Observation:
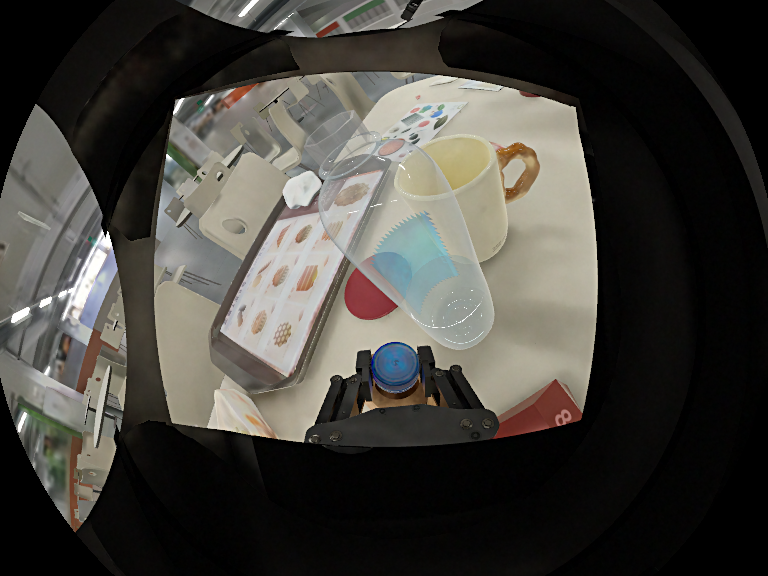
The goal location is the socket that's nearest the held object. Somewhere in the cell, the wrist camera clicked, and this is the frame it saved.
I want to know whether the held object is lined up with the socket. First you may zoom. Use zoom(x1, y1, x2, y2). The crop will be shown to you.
zoom(330, 340, 430, 440)
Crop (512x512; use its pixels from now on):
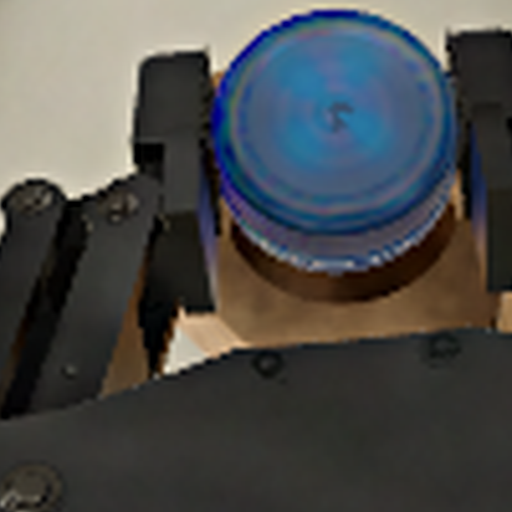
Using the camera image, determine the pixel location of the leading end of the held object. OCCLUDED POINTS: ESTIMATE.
(336, 162)
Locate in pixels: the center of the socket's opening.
(341, 195)
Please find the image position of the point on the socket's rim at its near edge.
(349, 304)
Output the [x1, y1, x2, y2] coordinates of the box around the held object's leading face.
[219, 57, 453, 273]
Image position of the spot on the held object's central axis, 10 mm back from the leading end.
(335, 134)
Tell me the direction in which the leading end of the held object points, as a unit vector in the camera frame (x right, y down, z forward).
[0.05, 0.62, 0.78]
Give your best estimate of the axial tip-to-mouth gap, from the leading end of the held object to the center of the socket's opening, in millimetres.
6.9
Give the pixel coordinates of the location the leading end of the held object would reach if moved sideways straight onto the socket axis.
(340, 173)
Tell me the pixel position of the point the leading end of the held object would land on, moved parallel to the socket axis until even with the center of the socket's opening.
(337, 184)
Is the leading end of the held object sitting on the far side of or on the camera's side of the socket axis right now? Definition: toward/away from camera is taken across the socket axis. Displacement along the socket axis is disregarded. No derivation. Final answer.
Far side
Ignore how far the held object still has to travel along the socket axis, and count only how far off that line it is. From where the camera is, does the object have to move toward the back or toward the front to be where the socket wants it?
front
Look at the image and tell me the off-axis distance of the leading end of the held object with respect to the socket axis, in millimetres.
1.9
